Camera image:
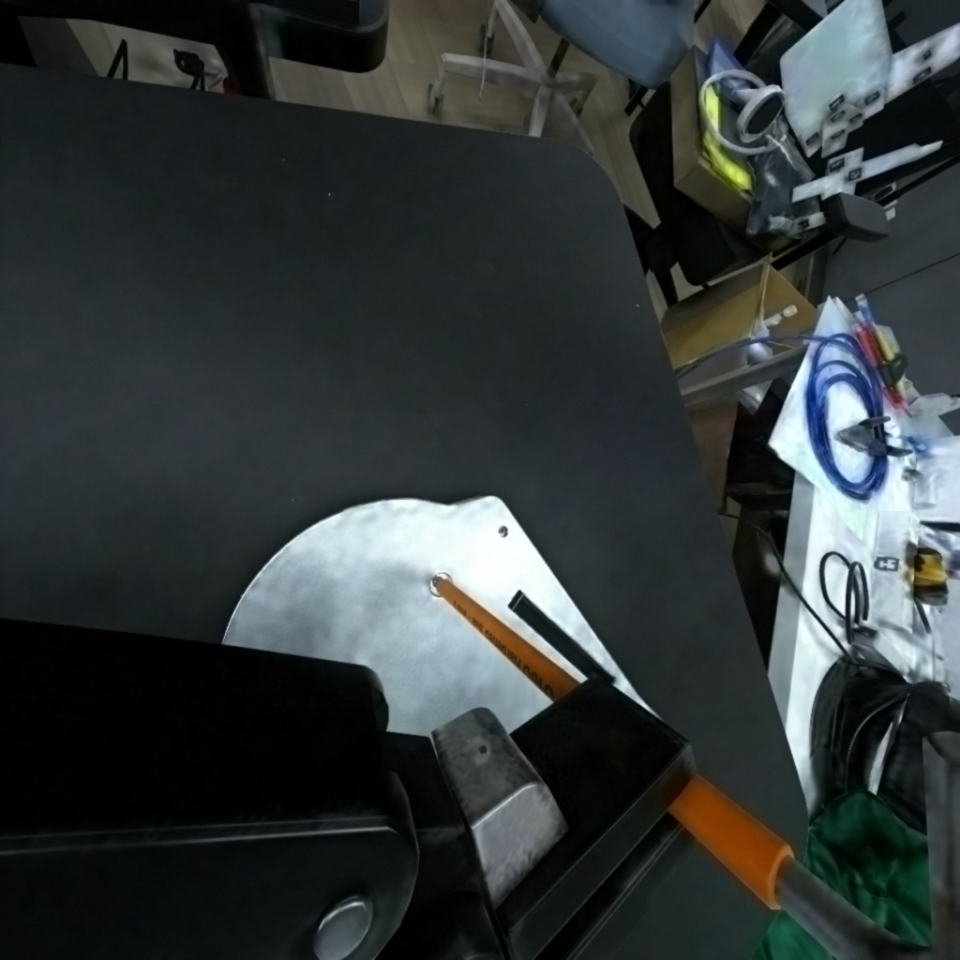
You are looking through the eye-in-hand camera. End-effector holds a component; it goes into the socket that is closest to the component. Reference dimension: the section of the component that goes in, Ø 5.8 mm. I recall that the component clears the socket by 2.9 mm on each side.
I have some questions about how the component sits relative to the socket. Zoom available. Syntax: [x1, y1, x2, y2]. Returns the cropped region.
[370, 540, 470, 640]
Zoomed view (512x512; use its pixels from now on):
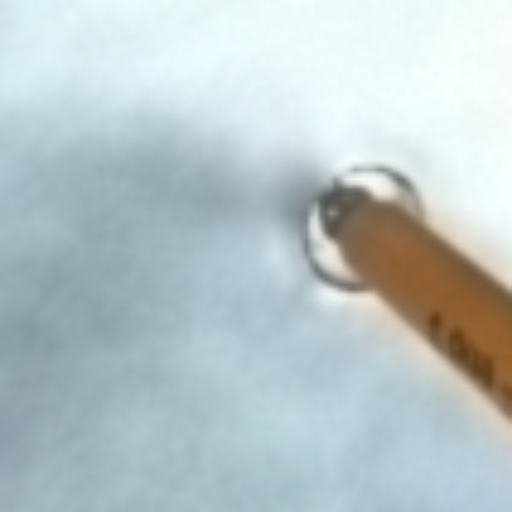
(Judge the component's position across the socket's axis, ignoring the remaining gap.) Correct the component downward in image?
Yes
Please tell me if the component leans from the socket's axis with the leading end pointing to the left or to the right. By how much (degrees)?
left, 5 deg
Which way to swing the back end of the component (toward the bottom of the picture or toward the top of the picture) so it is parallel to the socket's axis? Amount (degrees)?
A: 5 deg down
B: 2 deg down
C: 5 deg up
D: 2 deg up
C
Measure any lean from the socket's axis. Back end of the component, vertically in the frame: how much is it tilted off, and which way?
5°, down
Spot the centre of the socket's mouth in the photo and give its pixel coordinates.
(364, 228)
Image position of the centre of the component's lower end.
(336, 204)
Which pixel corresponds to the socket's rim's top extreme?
(365, 171)
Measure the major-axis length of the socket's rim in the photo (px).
119 px
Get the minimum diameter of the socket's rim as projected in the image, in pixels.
106 px
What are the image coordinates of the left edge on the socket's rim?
(308, 233)
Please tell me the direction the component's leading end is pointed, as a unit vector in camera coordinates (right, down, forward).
[-0.46, 0.00, 0.89]
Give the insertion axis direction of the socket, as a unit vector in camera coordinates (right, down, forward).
[-0.38, 0.09, 0.92]
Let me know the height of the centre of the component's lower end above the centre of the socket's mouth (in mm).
0.6 mm
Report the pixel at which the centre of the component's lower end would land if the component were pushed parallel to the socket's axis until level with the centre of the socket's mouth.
(335, 203)
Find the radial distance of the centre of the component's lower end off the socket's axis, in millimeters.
4.3 mm
